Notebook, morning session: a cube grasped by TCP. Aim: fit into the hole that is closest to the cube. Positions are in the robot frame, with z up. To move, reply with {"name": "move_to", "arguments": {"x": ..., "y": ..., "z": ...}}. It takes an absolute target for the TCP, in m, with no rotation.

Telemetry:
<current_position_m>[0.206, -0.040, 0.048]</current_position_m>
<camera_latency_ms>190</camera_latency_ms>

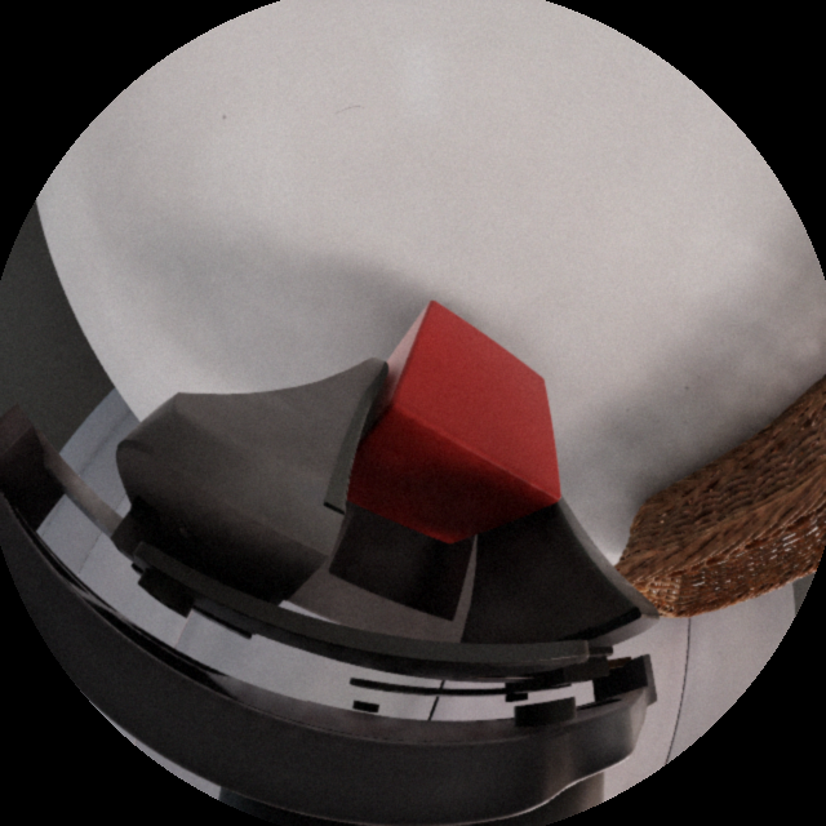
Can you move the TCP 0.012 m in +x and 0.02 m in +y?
{"name": "move_to", "arguments": {"x": 0.218, "y": -0.020, "z": 0.048}}
